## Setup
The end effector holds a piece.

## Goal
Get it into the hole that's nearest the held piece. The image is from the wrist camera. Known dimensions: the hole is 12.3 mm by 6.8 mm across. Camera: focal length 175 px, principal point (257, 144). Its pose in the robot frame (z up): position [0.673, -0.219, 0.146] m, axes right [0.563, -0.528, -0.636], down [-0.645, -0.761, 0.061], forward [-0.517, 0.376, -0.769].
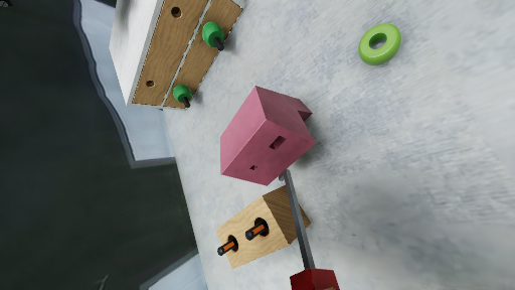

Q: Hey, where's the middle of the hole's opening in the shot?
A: (277, 143)
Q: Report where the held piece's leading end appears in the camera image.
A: (283, 173)
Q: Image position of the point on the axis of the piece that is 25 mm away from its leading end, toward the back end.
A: (292, 212)
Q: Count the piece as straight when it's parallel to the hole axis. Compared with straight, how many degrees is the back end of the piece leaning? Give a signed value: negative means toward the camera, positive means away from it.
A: -5°
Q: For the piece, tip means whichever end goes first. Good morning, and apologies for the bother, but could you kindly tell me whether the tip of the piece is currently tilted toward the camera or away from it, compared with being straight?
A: Away
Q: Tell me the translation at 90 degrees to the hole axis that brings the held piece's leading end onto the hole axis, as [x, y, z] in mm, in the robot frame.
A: [1.5, -0.9, -1.6]
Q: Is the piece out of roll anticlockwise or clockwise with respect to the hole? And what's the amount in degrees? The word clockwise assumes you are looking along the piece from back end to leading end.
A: Unclear from this view: probably between 19 degrees clockwise and 10 degrees anticlockwise. I'd look again from closer, or from another side.
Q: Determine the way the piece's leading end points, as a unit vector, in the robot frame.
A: [0.00, 0.82, -0.57]
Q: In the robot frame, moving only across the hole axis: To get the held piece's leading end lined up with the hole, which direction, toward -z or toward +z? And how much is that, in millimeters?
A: -z, 1.6 mm
